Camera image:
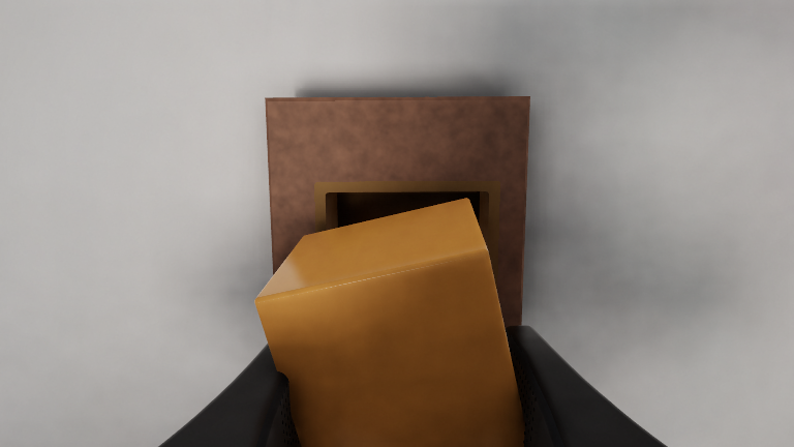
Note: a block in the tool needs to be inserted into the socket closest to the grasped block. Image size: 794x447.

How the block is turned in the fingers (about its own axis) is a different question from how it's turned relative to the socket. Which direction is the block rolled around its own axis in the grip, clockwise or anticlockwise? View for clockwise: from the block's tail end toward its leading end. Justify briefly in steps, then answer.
Across its leading end, its midline runs from (324, 311) to (486, 277)
Square in the fingers, that would run from (321, 293) to (487, 296)
So it's rolled about 14° anticlockwise
So: Anticlockwise
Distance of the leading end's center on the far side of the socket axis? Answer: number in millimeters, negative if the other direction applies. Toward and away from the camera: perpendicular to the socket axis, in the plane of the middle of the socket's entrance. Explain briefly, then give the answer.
Leading end at (403, 294), socket at (406, 271)
Gap along the axis ≈ 9.4 mm
Pushed straight in, it lands at (404, 283)
Its miss has a component of 12.5 px further from the camera
Scale that way ≈ 3.77 px/mm
Offset = 12.5 / 3.77 = 3.3 mm
So: 3.3
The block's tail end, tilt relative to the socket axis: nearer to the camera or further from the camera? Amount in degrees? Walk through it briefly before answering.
Leading end at (403, 294)
30 mm back along its center line: (398, 354)
If it were straight, that would be at (400, 343)
The difference has a component of 11.0 px further from the camera
At about 4.99 px/mm, that's 11.0 / 4.99 = 2.2 mm
Its tail end leans asin(2.2 / 30) = 4° that way, so its leading end points nearer to the camera
So: 4° further
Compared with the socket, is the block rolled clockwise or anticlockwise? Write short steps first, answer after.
Across its leading end, its midline runs from (324, 311) to (486, 277)
Matched to the socket, that would run from (321, 293) to (487, 295)
So it's rolled about 13° anticlockwise
So: Anticlockwise
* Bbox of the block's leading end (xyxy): [301, 196, 502, 383]
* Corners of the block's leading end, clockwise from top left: (301, 234), (468, 196), (502, 353), (345, 383)
